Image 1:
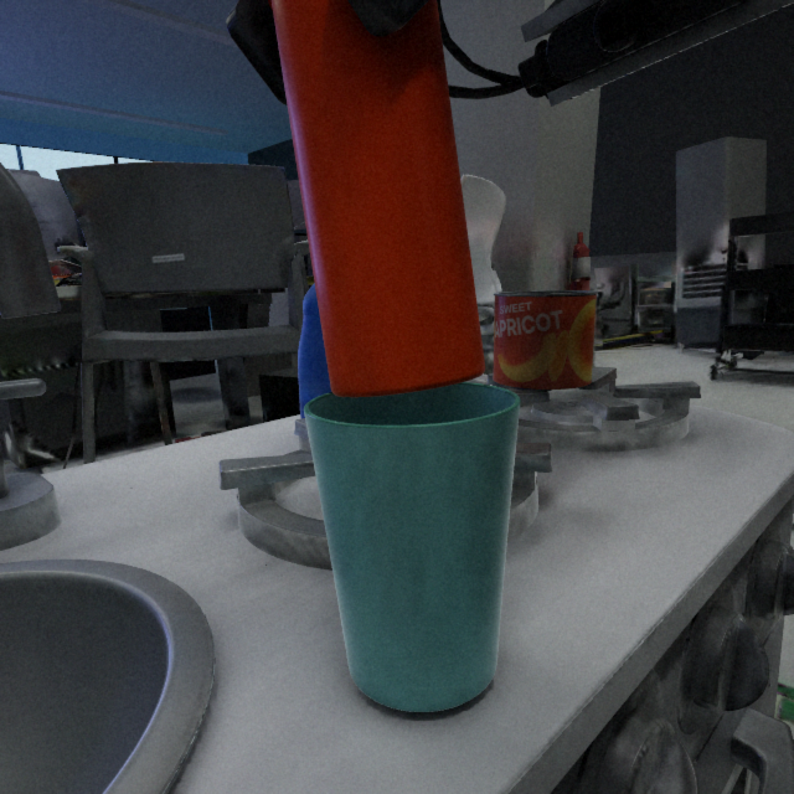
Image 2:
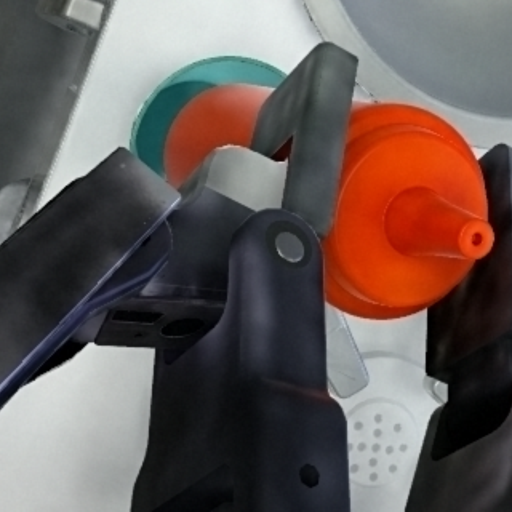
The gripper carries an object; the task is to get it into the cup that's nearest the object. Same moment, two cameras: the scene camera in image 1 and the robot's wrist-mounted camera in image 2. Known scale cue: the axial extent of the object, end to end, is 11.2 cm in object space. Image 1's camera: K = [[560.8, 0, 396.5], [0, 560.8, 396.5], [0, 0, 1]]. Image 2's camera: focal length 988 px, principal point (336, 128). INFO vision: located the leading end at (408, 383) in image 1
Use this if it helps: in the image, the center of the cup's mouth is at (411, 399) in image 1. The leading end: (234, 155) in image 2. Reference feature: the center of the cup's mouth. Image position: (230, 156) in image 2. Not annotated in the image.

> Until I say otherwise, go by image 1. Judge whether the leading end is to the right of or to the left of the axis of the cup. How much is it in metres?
0.000 m
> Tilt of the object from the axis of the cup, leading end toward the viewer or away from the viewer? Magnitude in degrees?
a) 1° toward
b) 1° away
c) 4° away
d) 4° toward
d
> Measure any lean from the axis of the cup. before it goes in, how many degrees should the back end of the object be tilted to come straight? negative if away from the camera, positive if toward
+4°
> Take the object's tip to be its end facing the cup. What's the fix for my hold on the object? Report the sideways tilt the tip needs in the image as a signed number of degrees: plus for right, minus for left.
-6°
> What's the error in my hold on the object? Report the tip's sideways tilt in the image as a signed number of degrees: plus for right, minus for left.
6°
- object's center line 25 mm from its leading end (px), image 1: (392, 272)
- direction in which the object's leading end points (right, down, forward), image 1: [0.14, 0.98, 0.13]
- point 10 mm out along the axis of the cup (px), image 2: (238, 159)
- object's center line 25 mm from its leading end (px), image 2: (268, 168)
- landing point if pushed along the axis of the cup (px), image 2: (231, 154)
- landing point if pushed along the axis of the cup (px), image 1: (409, 399)
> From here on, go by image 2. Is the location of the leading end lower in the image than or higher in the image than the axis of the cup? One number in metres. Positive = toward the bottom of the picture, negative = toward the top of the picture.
0.000
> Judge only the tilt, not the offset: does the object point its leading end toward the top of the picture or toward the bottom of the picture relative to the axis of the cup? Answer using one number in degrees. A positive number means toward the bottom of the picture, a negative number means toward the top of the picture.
-1
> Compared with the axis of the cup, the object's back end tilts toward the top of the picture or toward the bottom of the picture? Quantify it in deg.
down, 1°
